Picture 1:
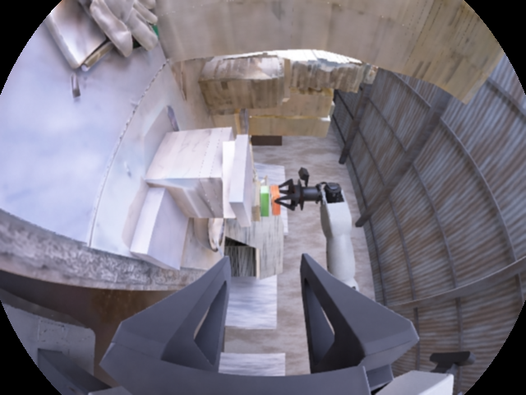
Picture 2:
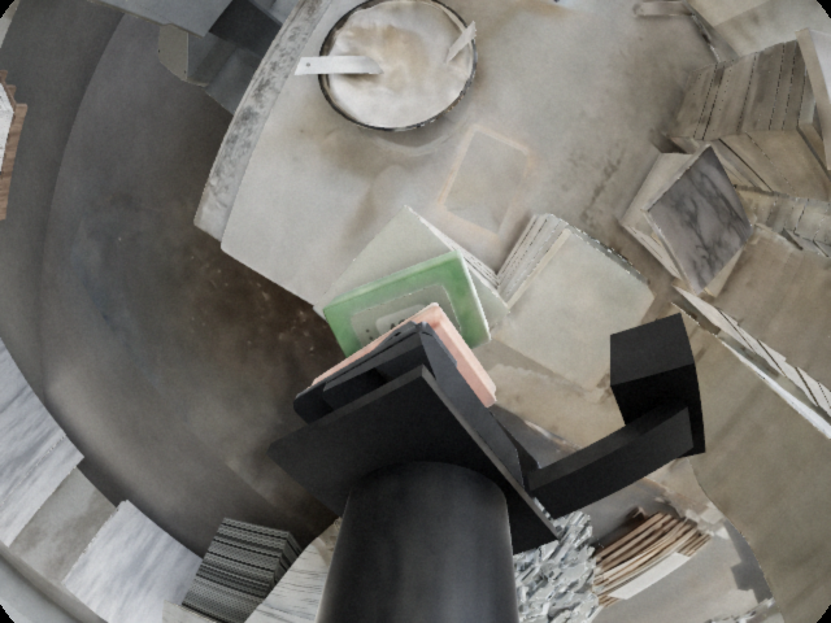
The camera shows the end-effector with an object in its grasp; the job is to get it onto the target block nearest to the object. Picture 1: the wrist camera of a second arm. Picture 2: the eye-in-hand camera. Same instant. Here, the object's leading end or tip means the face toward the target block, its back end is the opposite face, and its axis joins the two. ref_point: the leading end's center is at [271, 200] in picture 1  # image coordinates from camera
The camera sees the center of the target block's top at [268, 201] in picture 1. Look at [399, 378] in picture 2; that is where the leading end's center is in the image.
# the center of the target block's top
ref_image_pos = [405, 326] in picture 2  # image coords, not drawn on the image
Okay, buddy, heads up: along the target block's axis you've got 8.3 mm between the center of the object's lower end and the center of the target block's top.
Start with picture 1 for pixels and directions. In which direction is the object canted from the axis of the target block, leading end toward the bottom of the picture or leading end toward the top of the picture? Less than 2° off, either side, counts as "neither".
Down
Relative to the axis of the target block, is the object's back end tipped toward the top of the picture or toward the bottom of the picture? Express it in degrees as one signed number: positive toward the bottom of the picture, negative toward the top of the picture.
-6
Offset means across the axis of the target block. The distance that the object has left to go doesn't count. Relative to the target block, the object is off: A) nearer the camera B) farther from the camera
B
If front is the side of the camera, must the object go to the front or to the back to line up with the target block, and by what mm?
To the front, 33 mm.
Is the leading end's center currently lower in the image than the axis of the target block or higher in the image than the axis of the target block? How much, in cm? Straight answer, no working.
0.1 cm higher
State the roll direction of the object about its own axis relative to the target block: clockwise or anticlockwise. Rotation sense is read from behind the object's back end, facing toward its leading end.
Anticlockwise
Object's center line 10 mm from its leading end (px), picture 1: [273, 200]
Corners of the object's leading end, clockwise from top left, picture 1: [269, 185], [270, 196], [272, 215], [271, 204]
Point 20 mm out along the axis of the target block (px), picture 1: [274, 201]
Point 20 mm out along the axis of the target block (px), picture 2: [400, 340]
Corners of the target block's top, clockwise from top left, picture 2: [320, 309], [461, 256], [492, 343], [358, 384]
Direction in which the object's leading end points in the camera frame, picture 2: [0.00, -0.35, 0.94]
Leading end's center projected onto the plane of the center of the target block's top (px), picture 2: [401, 372]
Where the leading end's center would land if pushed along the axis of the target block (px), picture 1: [268, 200]
